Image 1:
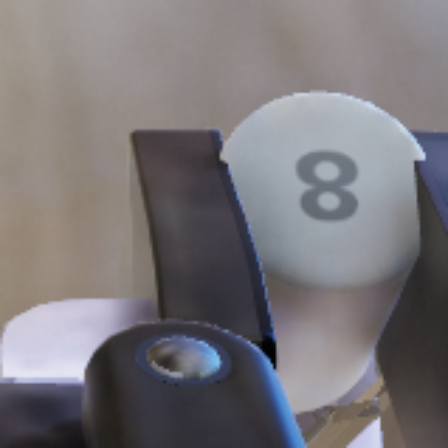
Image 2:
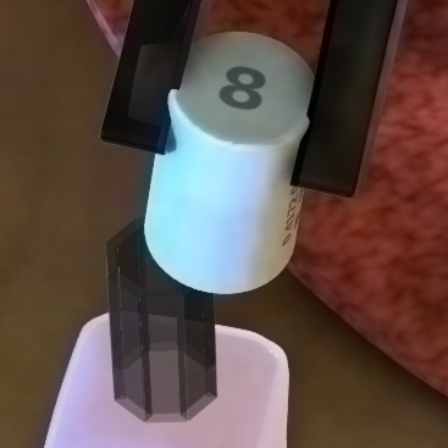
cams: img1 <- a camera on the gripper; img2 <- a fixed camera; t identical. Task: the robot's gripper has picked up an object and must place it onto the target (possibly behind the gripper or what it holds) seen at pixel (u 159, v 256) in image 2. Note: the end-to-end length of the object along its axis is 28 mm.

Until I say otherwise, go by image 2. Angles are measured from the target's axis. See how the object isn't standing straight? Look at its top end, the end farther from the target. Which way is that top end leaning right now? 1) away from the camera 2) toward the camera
2
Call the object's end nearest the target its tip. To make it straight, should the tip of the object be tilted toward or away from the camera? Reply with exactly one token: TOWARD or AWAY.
TOWARD
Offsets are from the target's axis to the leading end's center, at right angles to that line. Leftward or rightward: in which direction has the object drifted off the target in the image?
Rightward
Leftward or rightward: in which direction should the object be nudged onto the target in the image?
Leftward
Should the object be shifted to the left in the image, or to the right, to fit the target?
It should be shifted to the left.
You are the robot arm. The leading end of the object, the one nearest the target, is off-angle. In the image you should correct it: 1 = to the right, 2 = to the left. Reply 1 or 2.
1
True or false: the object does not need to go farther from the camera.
False
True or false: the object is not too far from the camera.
True
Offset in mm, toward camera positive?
2.2 mm
